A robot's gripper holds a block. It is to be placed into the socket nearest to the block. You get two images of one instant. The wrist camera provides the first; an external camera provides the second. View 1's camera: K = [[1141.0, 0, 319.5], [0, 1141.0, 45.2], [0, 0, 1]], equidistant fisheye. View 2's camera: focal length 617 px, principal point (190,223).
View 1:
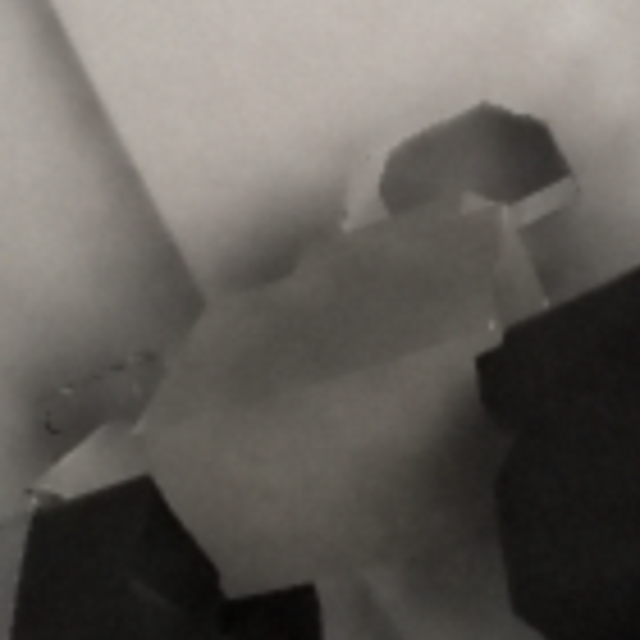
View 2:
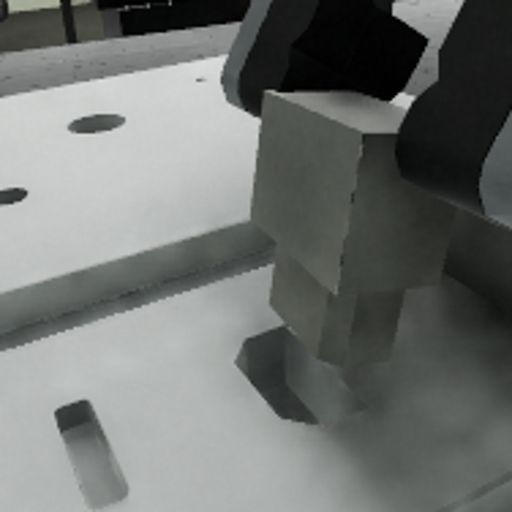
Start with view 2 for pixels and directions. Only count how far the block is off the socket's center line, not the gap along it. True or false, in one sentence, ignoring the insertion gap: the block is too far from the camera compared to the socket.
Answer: False, it is not too far from the camera.

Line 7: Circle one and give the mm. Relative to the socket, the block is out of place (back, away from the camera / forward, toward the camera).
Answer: Forward, toward the camera, 1 mm

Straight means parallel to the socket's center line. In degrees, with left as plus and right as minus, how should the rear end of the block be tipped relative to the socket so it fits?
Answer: +7°

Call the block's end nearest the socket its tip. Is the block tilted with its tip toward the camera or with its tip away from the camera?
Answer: It's tilted 8° with its tip toward the camera.

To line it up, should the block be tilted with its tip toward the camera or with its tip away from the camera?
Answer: Tilt it 8° with its tip away from the camera.

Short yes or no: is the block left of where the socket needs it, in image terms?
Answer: No

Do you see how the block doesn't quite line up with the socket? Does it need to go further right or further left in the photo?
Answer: It needs to go further left.
